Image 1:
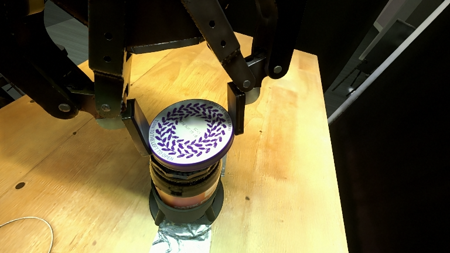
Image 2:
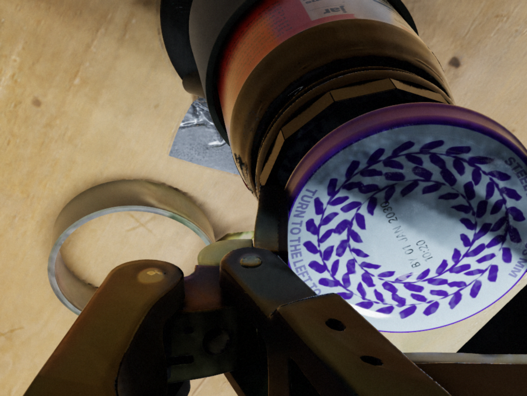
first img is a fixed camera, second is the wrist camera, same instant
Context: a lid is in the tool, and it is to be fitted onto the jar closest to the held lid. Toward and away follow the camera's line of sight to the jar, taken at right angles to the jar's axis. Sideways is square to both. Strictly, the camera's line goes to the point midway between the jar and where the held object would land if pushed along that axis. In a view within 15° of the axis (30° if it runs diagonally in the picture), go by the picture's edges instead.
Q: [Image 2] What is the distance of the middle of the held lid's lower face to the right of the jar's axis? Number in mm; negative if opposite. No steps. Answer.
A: 4

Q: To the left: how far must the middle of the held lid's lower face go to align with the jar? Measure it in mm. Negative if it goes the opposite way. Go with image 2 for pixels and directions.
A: 4

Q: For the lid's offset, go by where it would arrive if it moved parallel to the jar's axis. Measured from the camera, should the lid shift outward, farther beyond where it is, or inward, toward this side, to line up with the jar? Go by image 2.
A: Inward

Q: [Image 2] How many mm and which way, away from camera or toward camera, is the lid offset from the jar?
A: 3 mm away from the camera.

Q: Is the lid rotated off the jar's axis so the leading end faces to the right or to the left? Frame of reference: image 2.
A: right

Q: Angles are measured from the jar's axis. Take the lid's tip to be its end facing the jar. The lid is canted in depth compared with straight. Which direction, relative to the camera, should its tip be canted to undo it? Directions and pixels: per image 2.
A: Toward the camera

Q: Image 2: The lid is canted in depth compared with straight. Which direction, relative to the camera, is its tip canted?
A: Away from the camera
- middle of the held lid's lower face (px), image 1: [192, 132]
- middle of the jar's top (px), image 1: [186, 142]
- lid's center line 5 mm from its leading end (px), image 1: [191, 128]
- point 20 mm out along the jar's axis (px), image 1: [185, 128]
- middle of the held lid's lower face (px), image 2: [407, 220]
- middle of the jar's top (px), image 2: [371, 189]
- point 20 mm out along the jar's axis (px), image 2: [394, 235]
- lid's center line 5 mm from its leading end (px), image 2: [410, 232]
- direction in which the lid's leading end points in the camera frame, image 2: [0.01, -0.54, 0.84]
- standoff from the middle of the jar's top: 14 mm
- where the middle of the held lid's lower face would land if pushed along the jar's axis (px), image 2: [390, 190]
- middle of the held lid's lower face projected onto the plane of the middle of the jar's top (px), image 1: [192, 142]
